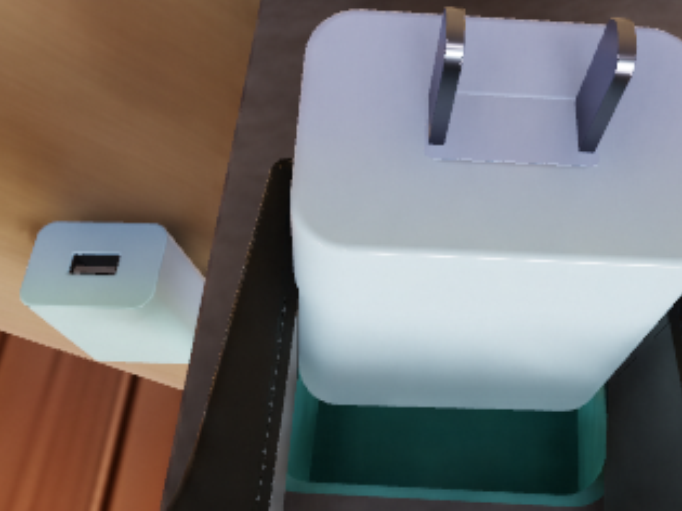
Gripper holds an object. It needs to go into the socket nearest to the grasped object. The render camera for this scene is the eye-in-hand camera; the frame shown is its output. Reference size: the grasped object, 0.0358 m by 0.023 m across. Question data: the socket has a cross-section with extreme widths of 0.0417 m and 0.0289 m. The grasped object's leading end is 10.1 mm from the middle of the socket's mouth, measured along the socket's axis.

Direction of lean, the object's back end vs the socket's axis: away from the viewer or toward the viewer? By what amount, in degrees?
1 degree toward

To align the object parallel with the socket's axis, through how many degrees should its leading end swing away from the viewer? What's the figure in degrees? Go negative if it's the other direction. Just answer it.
-1

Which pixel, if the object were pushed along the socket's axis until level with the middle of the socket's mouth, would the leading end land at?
(452, 335)

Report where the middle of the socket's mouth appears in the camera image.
(441, 365)

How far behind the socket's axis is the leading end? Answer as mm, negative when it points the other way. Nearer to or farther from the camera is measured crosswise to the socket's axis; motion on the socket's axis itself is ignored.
4

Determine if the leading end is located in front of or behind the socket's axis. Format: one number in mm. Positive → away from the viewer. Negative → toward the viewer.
4

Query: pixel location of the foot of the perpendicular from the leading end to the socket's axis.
(440, 341)

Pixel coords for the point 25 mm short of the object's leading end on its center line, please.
(477, 231)

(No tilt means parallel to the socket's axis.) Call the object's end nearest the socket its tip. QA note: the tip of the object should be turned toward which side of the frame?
Right

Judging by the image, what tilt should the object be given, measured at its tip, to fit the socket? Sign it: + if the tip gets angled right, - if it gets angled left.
7°

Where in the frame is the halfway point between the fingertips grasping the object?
(467, 220)

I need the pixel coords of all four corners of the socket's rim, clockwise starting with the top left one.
(296, 250), (600, 264), (608, 497), (262, 479)

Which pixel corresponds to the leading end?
(451, 310)

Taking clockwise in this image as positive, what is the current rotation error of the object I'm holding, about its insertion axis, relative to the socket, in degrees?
-3°

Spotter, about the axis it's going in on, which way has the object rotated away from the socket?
Counterclockwise

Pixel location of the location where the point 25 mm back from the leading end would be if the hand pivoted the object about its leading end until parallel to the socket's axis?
(448, 229)

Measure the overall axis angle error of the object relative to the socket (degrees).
7
